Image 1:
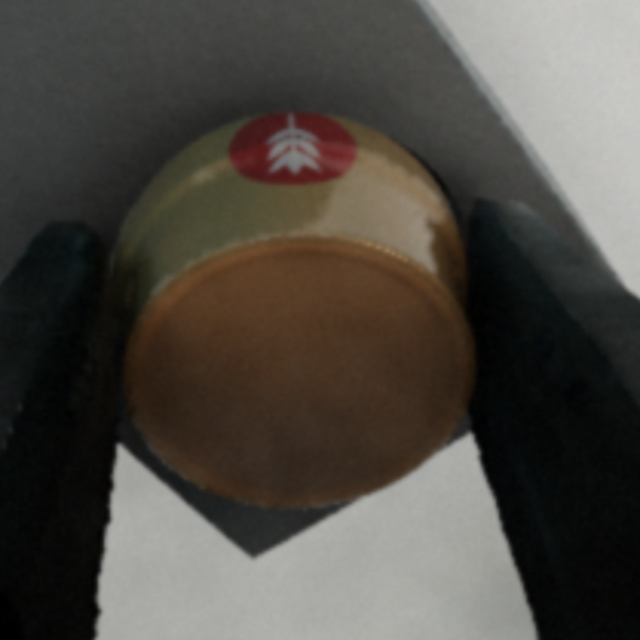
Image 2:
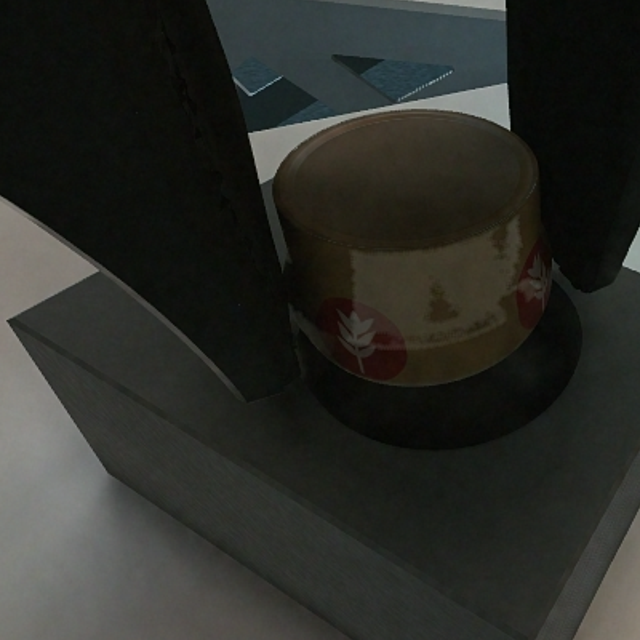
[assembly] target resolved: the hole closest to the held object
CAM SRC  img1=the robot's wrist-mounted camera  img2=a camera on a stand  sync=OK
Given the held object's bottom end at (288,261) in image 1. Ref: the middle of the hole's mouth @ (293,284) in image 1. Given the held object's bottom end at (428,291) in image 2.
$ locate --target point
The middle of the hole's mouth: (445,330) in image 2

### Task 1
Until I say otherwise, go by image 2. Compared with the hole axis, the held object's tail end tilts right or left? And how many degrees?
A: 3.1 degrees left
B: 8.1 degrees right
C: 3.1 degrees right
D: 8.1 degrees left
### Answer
A

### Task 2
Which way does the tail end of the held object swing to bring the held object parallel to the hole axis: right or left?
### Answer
right

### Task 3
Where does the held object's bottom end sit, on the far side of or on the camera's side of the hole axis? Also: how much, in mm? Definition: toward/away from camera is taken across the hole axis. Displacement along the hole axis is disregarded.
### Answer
5 mm to the far side

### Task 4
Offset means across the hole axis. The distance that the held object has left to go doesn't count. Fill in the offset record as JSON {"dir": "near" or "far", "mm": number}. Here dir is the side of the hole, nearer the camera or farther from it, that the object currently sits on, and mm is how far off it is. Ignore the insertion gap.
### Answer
{"dir": "far", "mm": 5}

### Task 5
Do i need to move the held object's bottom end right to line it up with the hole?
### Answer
yes

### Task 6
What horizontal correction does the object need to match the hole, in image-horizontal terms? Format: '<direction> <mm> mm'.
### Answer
right 2 mm

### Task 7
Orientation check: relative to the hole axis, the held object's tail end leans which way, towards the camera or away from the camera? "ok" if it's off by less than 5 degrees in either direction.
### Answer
ok
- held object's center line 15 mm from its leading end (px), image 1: (297,343)
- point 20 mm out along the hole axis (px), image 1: (316,396)
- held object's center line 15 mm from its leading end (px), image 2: (416,209)
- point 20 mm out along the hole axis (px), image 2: (440,219)
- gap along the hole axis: 3 mm
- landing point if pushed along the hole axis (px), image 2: (429,308)
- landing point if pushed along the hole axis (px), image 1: (285,244)
